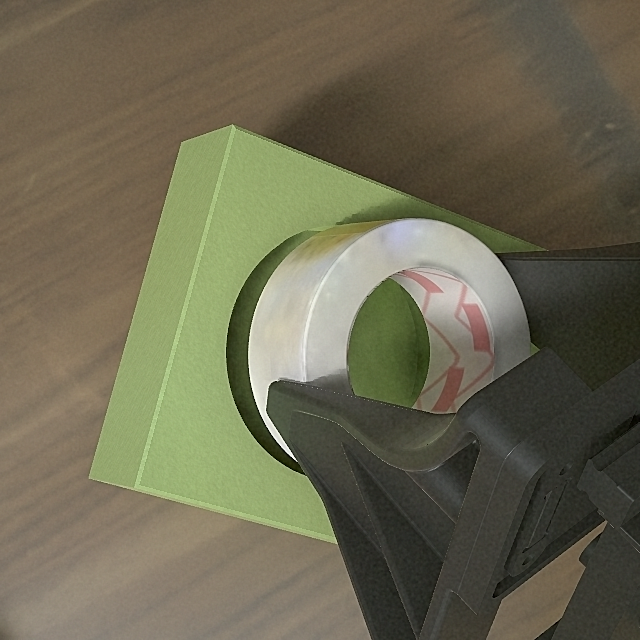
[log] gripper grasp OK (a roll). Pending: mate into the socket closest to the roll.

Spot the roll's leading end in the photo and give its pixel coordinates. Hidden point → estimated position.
(361, 352)
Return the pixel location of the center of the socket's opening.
(342, 352)
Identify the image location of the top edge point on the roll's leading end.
(362, 223)
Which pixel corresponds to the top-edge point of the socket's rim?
(340, 225)
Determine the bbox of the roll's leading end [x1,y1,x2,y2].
[248, 224, 466, 481]
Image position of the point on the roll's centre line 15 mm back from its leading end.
(393, 354)
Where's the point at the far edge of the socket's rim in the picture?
(450, 351)
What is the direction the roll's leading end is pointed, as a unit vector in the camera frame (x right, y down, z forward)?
[-0.51, -0.01, 0.86]
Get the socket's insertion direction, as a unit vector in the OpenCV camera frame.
[-0.47, 0.03, 0.88]
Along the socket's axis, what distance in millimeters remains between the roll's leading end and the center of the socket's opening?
10.0 mm
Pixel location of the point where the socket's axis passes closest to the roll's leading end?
(361, 352)
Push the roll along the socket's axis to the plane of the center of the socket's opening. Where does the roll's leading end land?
(343, 352)
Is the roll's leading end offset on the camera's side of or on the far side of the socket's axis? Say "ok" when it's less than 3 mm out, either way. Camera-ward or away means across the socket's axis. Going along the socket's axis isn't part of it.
ok
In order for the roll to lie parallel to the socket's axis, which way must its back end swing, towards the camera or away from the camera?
Towards
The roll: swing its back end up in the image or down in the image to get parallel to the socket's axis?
Up
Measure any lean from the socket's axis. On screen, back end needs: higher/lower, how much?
Higher, 2°
